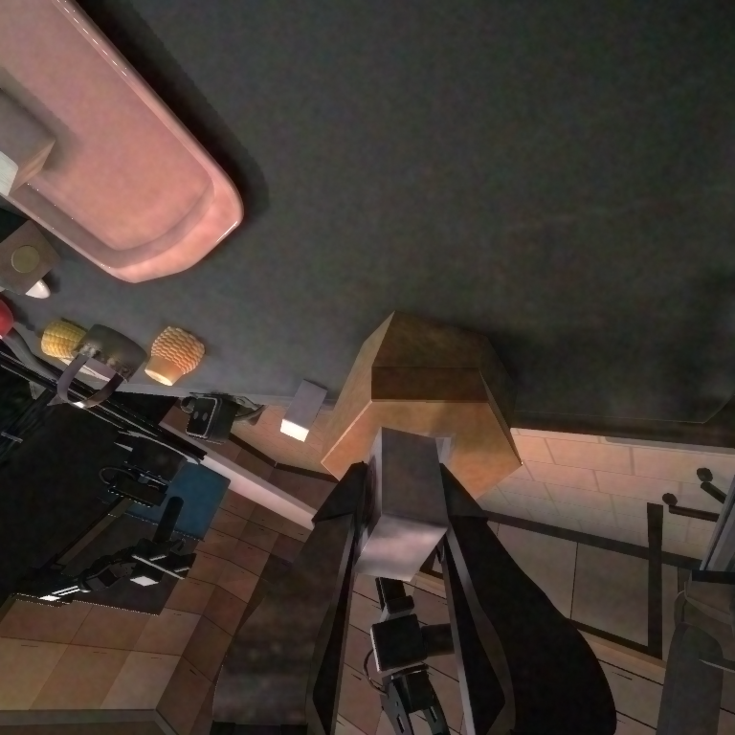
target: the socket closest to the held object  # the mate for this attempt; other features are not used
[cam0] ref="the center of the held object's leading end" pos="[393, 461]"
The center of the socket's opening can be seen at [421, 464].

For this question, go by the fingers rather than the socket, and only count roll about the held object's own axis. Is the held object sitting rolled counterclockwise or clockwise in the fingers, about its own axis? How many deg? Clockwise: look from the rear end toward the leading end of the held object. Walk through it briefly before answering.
Across its leading end, its midline runs from [367, 456] to [418, 467]
Square in the fingers, that would run from [366, 461] to [419, 462]
So it's rolled about 17° clockwise
Final answer: clockwise, 17 degrees

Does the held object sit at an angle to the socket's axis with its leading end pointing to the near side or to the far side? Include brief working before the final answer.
If it were straight, the held object would be seen about 53° from end-on
It's seen about 50° from end-on
Its rear end leans 53 - 50 = 3° to the near side, so its leading end points to the far side
Final answer: far side

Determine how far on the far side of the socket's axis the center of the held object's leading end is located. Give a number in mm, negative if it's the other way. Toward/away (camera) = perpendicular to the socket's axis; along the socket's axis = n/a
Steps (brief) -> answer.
Leading end at [393, 461], socket at [421, 464]
Gap along the axis ≈ 15.4 mm
Pushed straight in, it lands at [391, 432]
Its miss has a component of 34.0 px to the near side
Scale that way ≈ 1.45 px/mm
Offset = 34.0 / 1.45 = 23.4 mm
Final answer: -23.4

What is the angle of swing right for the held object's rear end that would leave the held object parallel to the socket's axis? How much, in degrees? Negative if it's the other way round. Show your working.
Leading end at [393, 461]
30 mm back along its center line: [395, 532]
If it were straight, that would be at [396, 534]
The difference has a component of 0.4 px left
At about 2.99 px/mm, that's 0.4 / 2.99 = 0.1 mm
Its rear end leans asin(0.1 / 30) = 0° that way
Final answer: 0

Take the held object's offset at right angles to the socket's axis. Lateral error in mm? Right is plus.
-11.9 mm

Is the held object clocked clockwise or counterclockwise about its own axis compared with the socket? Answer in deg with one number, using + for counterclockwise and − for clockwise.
-15
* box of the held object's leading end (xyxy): [356, 424, 434, 494]
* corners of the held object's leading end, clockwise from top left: [381, 424], [434, 436], [403, 494], [356, 484]
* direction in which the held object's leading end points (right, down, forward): [0.03, -0.58, 0.81]
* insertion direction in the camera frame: [0.02, -0.62, 0.78]
